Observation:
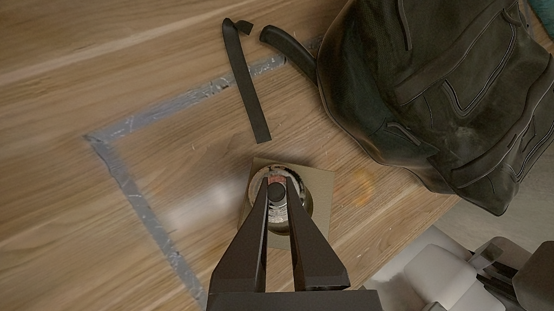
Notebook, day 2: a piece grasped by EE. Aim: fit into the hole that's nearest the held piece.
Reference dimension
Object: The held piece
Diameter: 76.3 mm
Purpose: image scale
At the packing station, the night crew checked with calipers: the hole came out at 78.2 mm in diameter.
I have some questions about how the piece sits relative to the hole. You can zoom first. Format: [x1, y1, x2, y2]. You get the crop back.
[170, 110, 330, 270]
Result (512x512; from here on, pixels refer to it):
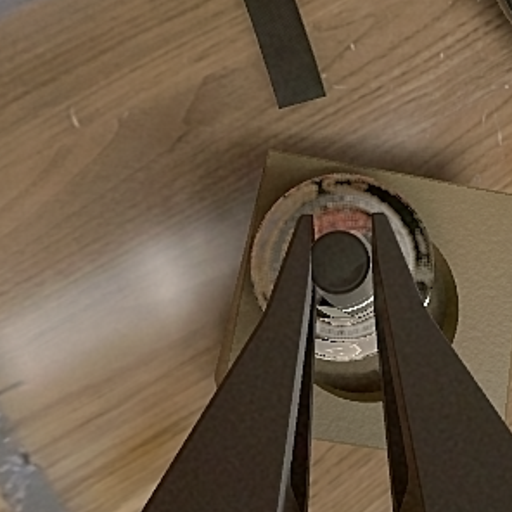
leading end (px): (342, 264)
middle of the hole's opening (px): (369, 305)
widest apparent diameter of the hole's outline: 189 px
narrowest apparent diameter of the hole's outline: 180 px
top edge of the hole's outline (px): (369, 213)
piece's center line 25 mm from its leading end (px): (341, 264)
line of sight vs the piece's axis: 1 degree
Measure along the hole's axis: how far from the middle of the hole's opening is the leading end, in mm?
Unclear from nearly end-on: roughly 5 to 33 mm. A side view would settle it.
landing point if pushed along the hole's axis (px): (340, 264)
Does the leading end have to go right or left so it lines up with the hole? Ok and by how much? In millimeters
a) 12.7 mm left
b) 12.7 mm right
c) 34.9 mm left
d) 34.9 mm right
b
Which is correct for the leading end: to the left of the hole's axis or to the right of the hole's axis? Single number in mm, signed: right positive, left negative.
-12.7
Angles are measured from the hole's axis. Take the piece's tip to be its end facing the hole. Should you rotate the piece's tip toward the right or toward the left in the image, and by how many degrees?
Toward the left, 7°
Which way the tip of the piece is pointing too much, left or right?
It points too much to the right.
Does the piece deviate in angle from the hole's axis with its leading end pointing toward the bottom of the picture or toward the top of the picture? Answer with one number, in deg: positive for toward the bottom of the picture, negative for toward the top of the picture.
-1
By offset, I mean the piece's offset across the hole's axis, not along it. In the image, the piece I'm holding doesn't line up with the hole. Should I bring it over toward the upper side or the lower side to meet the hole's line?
lower
